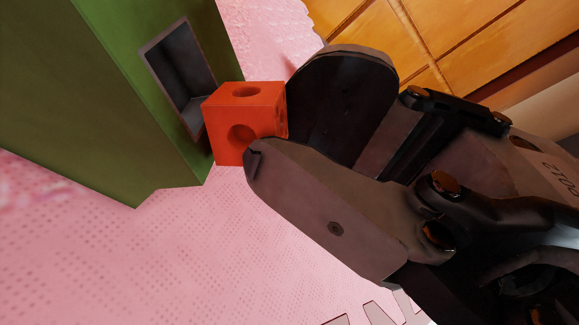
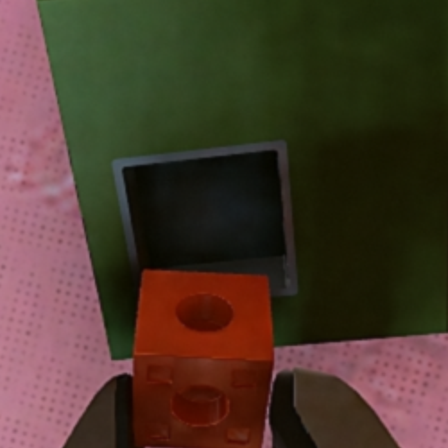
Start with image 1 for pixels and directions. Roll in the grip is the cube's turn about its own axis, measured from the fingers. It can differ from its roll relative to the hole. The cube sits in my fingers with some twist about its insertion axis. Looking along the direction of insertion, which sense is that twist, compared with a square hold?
Clockwise
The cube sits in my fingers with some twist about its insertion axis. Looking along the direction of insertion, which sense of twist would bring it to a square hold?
Counterclockwise
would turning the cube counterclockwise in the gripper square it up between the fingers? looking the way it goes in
yes
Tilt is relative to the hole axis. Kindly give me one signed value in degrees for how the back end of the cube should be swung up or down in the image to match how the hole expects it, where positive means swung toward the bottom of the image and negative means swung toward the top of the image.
-8°
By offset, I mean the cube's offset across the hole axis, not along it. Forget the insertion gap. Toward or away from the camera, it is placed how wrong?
Too far away from the camera
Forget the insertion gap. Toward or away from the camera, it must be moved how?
Toward the camera
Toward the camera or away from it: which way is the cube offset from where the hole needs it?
Away
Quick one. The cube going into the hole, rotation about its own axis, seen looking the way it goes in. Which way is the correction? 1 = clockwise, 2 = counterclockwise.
2
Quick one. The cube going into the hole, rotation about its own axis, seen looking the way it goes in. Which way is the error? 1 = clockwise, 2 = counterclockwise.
1
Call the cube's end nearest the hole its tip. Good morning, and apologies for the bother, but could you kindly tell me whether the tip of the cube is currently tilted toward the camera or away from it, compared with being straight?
Toward
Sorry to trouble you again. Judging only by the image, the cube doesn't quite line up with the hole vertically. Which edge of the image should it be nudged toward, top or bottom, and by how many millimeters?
Top, 13.9 mm
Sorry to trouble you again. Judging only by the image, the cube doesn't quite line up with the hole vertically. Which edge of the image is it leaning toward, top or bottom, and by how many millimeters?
Bottom, 13.9 mm
